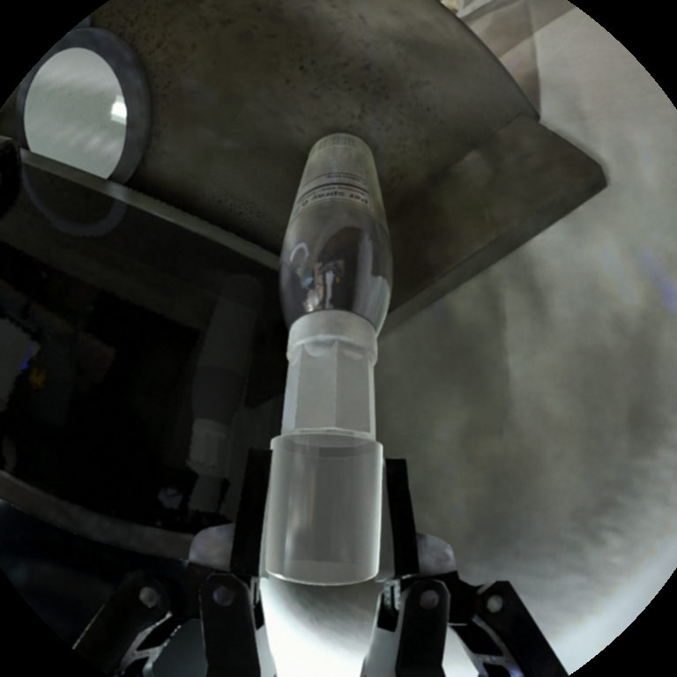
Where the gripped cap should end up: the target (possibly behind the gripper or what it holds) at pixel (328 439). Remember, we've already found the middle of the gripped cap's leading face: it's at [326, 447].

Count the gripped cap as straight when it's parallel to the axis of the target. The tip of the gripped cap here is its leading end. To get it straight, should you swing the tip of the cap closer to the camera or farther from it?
closer
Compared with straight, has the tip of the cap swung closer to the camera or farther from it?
farther
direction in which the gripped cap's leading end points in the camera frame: [0.03, -0.82, 0.58]
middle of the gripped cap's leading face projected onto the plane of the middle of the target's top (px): [326, 440]
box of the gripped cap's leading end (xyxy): [271, 432, 382, 458]
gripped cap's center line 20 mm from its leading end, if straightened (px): [324, 508]
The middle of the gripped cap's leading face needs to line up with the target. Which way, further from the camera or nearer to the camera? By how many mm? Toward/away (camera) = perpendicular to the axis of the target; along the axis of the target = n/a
2.9 mm nearer
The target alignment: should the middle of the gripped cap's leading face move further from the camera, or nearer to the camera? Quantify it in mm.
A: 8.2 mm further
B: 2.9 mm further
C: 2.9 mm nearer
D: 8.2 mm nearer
C
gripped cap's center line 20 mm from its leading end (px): [323, 508]
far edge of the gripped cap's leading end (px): [326, 457]
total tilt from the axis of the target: 2°
